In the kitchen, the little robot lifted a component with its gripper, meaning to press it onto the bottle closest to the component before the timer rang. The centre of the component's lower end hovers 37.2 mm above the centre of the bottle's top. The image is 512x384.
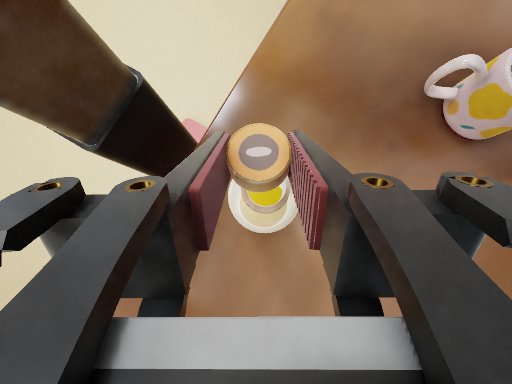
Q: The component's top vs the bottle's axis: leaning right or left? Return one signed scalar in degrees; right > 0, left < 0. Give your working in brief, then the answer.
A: Bottom at (259, 163)
10 mm back along its center line: (258, 155)
If it were straight, that would be at (258, 158)
The difference has a component of 0.1 px left
At about 2.05 px/mm, that's 0.1 / 2.05 = 0.0 mm
Its top leans asin(0.0 / 10) = 0° that way
Answer: 0
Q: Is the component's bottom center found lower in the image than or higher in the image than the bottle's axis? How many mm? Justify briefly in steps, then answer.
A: Bottom at (259, 163), bottle at (265, 188)
Gap along the axis ≈ 37.2 mm
Pushed straight on, it lands at (259, 176)
Its miss has a component of 11.5 px up in the image
Scale that way ≈ 1.42 px/mm
Offset = 11.5 / 1.42 = 8.1 mm
Answer: higher, 8.1 mm
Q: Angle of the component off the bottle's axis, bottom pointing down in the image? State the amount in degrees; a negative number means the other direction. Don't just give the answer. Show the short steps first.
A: Bottom at (259, 163)
10 mm back along its center line: (258, 155)
If it were straight, that would be at (258, 158)
The difference has a component of 3.1 px up in the image
At about 1.99 px/mm, that's 3.1 / 1.99 = 1.6 mm
Its top leans asin(1.6 / 10) = 9° that way, so its bottom points down in the image
Answer: +9
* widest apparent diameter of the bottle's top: 48 px
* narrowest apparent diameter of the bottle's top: 47 px
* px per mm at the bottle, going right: 1.4
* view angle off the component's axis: 24 deg
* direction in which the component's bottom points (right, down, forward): [0.03, 0.28, 0.96]
